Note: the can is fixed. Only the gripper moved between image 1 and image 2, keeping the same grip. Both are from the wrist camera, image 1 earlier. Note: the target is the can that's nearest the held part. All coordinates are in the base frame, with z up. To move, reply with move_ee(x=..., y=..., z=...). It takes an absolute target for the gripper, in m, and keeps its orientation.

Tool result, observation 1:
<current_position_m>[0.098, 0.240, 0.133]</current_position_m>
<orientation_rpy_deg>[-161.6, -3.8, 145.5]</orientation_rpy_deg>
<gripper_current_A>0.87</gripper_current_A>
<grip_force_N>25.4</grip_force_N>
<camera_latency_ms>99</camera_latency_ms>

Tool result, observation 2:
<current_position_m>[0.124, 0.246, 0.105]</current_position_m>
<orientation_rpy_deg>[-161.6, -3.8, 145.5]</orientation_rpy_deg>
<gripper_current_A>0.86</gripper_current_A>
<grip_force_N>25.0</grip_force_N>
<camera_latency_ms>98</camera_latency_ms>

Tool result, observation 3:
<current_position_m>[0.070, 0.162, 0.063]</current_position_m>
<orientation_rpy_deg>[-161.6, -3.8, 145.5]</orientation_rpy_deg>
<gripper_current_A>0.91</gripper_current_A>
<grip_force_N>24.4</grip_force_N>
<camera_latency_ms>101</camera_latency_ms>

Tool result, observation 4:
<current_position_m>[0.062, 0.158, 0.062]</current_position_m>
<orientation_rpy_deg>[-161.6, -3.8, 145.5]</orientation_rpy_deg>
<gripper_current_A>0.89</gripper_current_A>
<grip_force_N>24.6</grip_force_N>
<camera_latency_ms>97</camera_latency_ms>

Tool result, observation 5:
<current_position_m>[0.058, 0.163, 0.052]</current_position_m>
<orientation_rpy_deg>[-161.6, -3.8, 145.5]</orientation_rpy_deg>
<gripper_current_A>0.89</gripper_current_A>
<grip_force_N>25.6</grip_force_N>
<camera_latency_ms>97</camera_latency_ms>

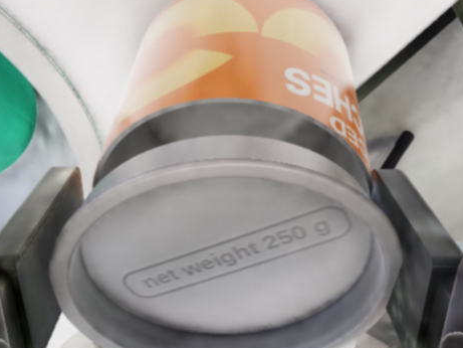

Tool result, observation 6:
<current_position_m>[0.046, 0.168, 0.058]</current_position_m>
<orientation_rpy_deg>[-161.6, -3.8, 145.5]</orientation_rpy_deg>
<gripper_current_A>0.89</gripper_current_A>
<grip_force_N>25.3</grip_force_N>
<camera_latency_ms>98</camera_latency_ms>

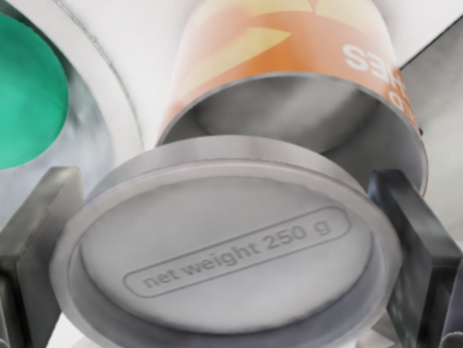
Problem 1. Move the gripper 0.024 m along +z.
move_ee(x=0.046, y=0.168, z=0.082)
